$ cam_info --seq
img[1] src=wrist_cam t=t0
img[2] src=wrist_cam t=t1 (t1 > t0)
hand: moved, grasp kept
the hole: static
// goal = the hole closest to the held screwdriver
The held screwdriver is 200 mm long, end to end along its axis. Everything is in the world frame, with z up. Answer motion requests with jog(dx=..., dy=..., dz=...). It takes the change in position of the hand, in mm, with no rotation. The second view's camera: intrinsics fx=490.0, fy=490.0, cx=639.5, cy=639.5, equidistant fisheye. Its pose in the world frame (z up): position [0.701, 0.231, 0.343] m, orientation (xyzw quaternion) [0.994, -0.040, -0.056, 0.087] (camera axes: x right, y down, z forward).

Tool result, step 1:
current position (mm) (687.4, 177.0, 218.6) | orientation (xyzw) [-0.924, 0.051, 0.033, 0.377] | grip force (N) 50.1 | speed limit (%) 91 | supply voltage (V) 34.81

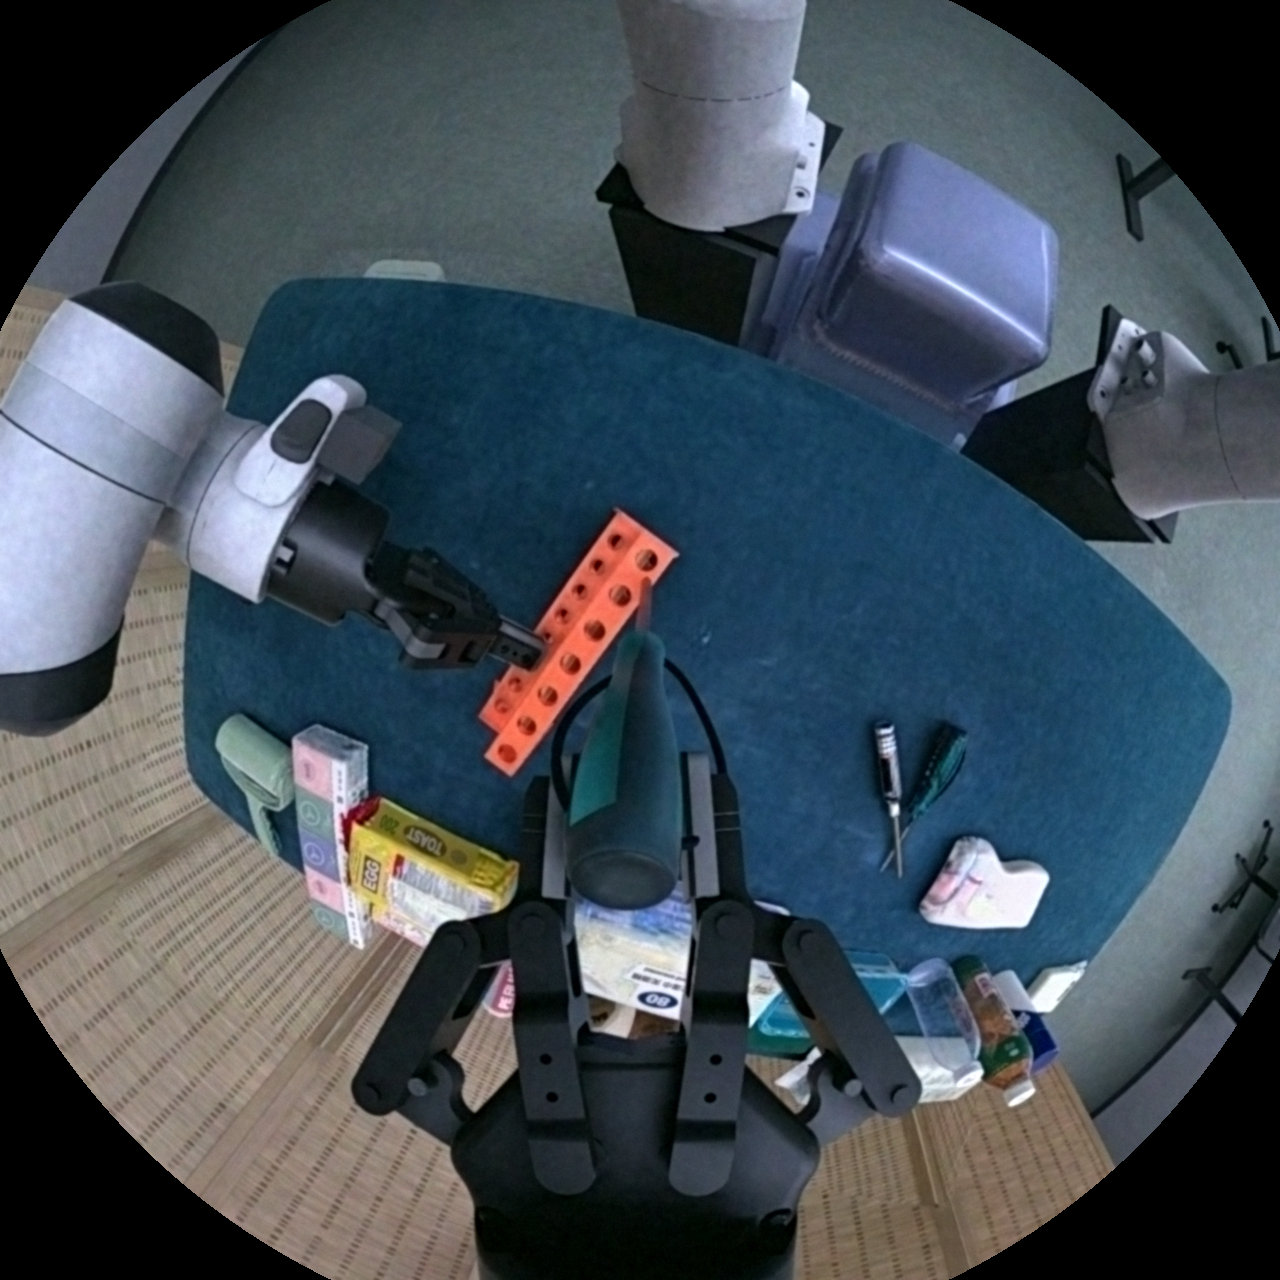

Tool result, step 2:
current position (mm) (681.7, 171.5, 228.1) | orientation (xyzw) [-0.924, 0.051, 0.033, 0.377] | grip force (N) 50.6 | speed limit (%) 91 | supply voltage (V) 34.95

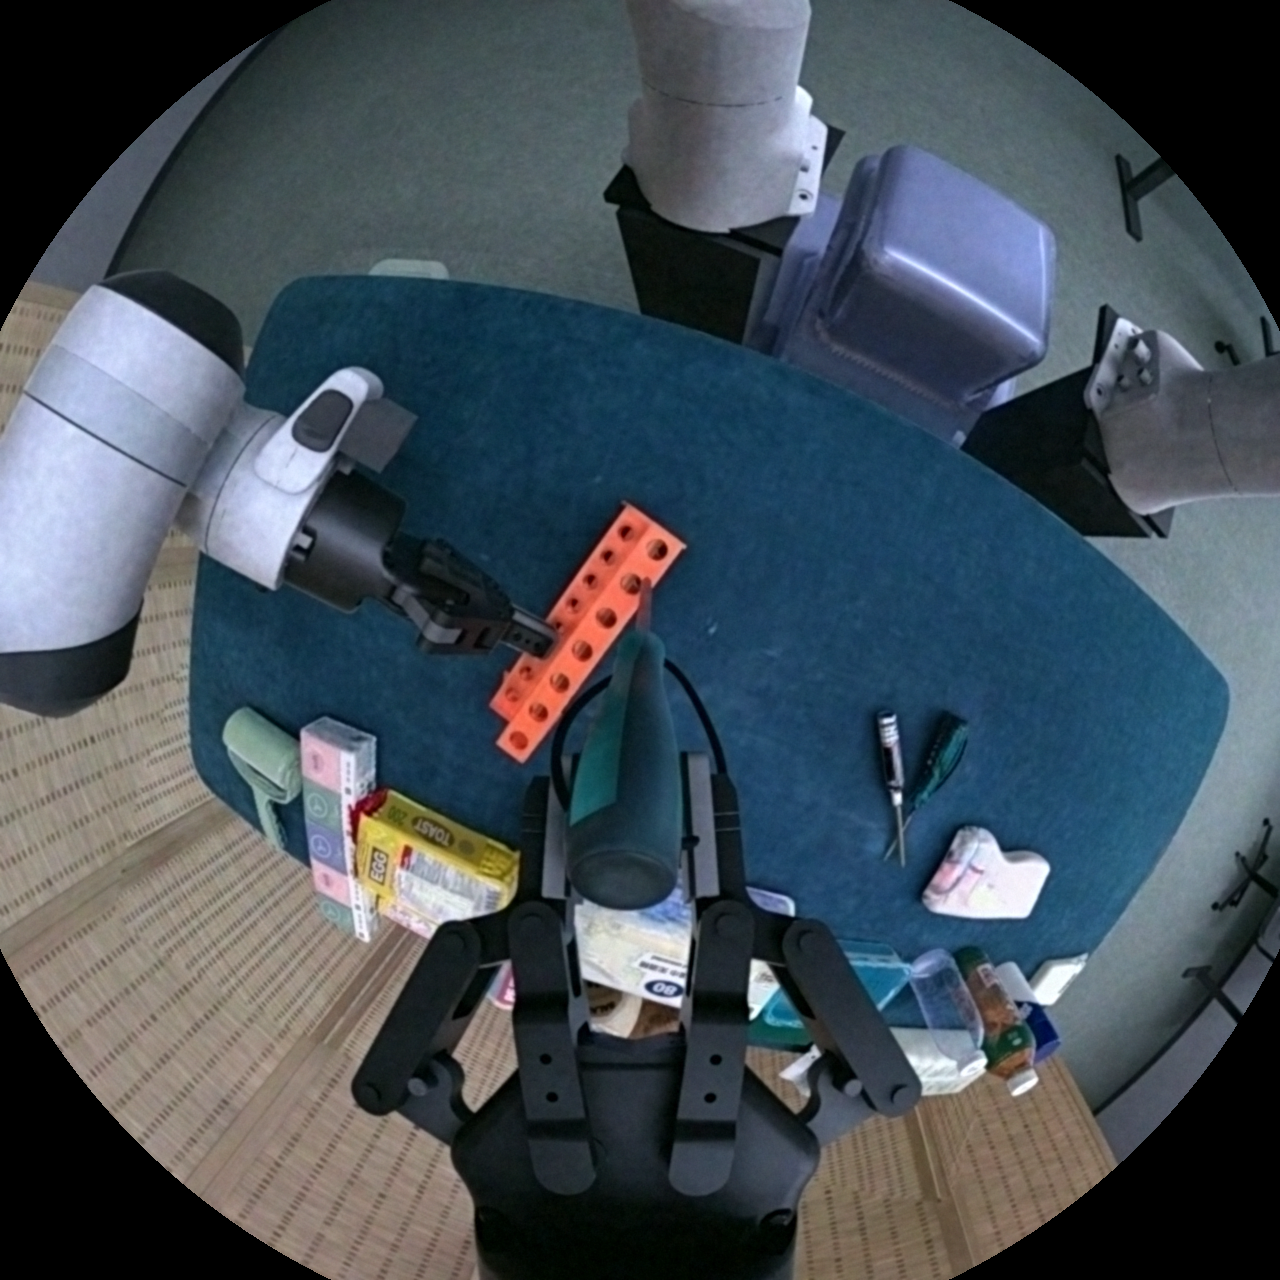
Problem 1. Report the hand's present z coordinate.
228.1
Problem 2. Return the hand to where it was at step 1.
jog(dx=5.7, dy=5.5, dz=-9.5)
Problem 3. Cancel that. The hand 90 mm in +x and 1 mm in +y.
jog(dx=90.0, dy=1.0, dz=0.0)
